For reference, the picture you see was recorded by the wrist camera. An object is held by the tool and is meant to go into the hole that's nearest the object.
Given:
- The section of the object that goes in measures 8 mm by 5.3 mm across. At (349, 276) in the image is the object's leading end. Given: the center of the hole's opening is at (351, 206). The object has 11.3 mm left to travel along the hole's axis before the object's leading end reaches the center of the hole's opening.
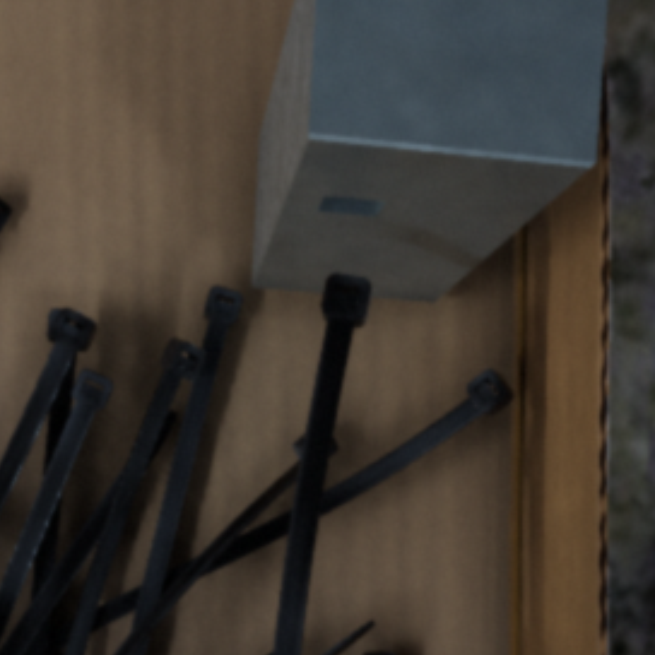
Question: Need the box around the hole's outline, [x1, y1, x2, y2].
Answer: [317, 195, 386, 216]
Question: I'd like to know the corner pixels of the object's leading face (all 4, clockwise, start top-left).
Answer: (326, 270), (370, 270), (371, 283), (328, 282)
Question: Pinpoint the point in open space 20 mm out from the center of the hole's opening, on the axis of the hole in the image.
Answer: (344, 331)
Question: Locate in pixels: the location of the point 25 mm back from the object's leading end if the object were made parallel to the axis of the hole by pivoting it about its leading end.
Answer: (340, 431)
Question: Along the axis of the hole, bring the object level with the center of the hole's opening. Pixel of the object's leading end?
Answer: (353, 206)
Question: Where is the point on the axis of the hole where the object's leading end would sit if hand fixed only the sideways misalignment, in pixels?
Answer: (347, 277)
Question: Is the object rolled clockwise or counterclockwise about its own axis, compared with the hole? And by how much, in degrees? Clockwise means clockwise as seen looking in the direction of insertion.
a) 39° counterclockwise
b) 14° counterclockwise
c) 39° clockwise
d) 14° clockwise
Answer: b
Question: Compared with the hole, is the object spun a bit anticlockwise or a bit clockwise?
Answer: anticlockwise
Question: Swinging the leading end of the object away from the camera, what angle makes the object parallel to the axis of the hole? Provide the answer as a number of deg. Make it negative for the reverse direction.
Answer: -7
